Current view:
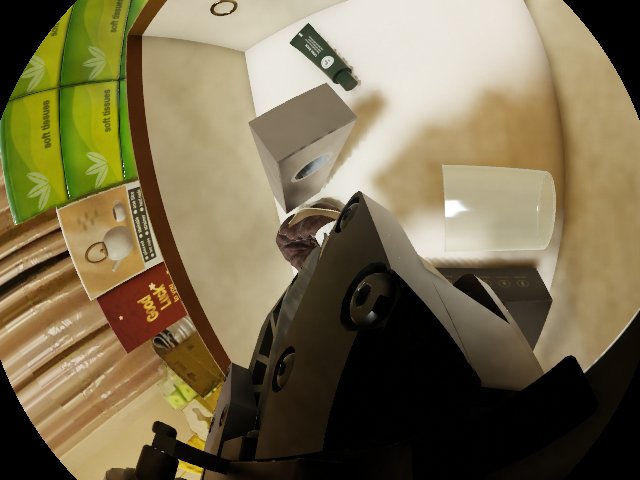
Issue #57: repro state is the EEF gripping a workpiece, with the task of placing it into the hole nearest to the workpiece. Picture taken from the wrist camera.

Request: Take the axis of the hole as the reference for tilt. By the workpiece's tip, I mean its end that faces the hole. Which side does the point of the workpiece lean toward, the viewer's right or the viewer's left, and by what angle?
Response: The viewer's right, 5.1°
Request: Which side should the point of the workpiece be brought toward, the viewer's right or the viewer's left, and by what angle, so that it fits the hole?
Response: The viewer's left, 5.1°
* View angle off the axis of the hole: 76.6 degrees
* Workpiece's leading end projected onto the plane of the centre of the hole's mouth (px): (295, 180)
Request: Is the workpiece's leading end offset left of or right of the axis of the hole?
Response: Left
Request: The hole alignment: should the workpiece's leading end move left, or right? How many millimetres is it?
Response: Right, 9.4 mm
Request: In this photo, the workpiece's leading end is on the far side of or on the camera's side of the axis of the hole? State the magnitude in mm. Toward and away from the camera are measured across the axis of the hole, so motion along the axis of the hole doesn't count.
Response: Far side, 1.9 mm
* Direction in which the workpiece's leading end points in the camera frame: [-0.41, -0.82, 0.39]
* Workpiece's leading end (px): (331, 230)
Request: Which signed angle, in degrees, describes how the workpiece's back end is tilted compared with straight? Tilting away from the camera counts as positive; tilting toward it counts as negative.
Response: -26.0°
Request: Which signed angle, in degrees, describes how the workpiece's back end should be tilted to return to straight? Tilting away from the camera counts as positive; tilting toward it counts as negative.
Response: +26.0°
